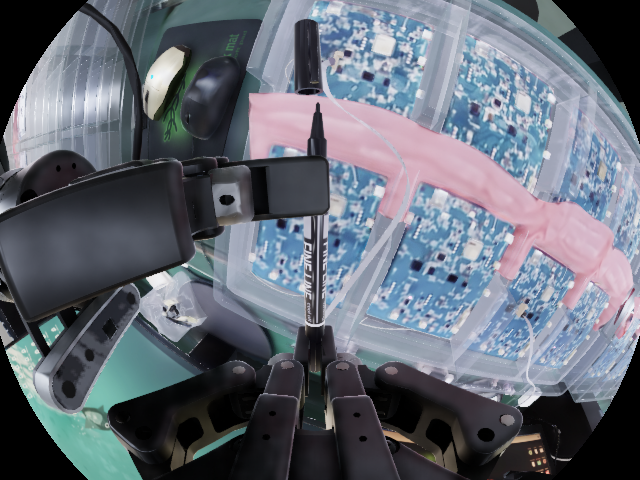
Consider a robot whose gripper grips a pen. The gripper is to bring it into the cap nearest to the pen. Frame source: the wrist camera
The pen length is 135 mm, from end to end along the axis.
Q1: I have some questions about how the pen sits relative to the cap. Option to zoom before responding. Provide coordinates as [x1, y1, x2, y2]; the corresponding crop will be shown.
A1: [260, 60, 360, 160]
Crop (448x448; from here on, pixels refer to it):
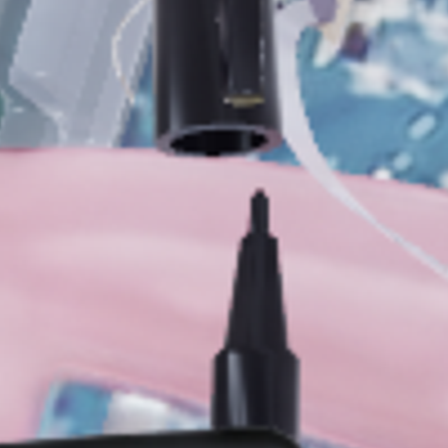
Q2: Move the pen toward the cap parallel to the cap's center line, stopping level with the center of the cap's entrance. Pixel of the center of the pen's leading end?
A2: (257, 140)
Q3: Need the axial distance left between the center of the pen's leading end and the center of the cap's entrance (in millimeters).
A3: 4.5 mm
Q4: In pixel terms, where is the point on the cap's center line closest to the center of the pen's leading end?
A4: (220, 190)
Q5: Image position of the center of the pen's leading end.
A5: (259, 189)
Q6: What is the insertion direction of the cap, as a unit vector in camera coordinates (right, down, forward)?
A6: [-0.04, -0.93, -0.35]
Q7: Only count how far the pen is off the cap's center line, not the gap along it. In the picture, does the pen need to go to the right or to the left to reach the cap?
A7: It needs to go to the left.
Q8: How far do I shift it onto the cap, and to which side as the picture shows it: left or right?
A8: 3.2 mm to the left
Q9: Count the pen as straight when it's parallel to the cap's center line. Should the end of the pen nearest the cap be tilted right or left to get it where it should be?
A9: left
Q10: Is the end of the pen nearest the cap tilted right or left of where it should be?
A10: right
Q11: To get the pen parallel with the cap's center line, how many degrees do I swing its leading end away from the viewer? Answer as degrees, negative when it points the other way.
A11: -1
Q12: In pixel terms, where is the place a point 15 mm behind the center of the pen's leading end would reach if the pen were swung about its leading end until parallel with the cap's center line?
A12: (265, 359)
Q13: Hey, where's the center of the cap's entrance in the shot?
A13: (219, 142)
